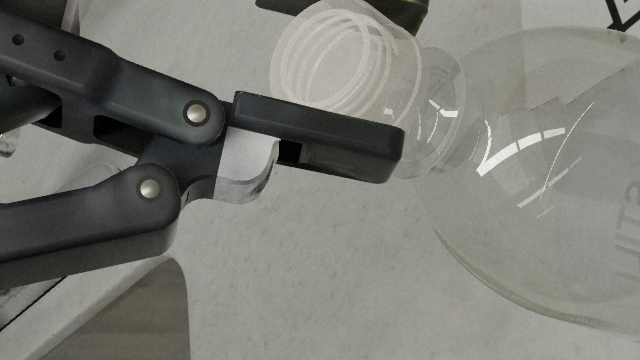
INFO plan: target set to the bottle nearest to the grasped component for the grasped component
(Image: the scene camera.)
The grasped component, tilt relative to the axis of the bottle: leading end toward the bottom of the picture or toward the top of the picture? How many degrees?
down, 10 deg

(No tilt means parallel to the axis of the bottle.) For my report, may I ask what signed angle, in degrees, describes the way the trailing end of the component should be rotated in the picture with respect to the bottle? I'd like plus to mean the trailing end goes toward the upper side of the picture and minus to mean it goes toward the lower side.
-10°

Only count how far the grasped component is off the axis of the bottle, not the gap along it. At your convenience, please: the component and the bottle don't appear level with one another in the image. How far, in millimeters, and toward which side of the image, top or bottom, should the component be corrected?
Toward the bottom, 1.0 mm

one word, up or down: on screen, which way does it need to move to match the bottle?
down

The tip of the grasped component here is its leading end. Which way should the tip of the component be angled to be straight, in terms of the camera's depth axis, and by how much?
Toward the camera, 14°

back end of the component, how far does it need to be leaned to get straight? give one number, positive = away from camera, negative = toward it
+14°

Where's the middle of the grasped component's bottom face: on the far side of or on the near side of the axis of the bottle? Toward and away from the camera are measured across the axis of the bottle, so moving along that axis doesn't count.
far side

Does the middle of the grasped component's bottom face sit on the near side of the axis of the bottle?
no

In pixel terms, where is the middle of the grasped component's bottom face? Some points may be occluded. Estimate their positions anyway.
[370, 90]

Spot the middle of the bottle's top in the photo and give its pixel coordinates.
[410, 109]

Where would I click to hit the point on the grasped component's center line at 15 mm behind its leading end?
[333, 64]

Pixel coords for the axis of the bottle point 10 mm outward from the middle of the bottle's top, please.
[376, 97]

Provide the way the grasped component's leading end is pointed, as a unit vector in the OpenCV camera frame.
[0.57, 0.34, 0.75]

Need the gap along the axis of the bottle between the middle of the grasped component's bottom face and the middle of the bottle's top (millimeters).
11.1 mm

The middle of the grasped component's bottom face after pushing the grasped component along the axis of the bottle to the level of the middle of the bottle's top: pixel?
[408, 104]
